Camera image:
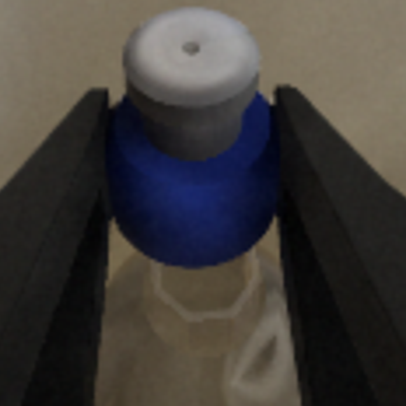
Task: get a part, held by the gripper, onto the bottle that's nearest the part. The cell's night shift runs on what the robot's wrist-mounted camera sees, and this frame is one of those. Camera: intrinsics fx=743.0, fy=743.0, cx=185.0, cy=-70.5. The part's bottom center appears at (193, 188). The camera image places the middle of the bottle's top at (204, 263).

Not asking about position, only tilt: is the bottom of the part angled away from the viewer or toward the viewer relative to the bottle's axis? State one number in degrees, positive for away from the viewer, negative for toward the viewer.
-6
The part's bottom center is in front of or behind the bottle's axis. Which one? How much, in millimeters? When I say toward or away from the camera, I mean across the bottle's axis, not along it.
in front, 2.4 mm
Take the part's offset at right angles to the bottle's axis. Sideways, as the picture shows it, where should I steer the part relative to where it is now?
Further right
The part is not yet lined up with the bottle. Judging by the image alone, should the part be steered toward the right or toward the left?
Toward the right
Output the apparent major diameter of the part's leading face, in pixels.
170 px
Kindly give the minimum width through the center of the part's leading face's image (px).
146 px
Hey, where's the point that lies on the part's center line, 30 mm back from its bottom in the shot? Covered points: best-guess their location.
(191, 48)
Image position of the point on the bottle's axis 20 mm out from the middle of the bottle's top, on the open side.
(206, 209)
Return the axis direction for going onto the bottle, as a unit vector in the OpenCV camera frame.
[0.00, 0.75, 0.66]
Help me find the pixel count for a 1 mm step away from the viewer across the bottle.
5.4
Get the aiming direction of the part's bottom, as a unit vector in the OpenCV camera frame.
[0.02, 0.82, 0.57]
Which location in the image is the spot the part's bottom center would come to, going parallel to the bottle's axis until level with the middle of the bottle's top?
(192, 276)
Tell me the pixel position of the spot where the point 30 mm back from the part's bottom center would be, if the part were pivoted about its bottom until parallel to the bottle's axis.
(194, 66)
